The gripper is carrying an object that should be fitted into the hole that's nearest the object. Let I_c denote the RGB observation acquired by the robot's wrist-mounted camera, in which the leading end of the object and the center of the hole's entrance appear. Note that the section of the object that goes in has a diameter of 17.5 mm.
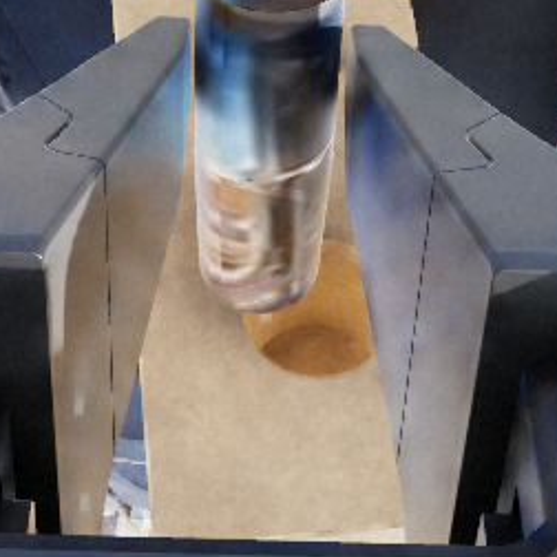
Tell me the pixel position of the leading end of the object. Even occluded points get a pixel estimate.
(259, 263)
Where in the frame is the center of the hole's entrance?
(317, 305)
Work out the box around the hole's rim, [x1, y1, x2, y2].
[241, 238, 393, 376]
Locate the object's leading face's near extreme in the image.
(258, 318)
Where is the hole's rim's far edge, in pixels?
(317, 237)
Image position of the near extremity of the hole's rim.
(317, 377)
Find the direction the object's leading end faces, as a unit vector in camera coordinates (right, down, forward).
[-0.06, 0.47, 0.88]
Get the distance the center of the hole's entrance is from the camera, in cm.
23.8 cm
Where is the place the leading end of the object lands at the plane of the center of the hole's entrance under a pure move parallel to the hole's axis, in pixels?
(259, 268)
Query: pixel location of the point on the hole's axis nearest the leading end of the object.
(317, 301)
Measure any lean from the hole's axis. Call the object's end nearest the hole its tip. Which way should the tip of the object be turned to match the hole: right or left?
Right
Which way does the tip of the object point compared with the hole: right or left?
Left
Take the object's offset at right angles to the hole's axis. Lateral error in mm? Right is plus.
-8.4 mm
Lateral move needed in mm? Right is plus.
8.4 mm
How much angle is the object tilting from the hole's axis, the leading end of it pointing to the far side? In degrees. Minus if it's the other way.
0
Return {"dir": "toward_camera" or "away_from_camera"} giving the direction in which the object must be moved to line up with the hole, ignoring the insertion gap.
{"dir": "toward_camera"}
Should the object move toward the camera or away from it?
toward
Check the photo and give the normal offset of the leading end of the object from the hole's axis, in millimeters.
10.3 mm
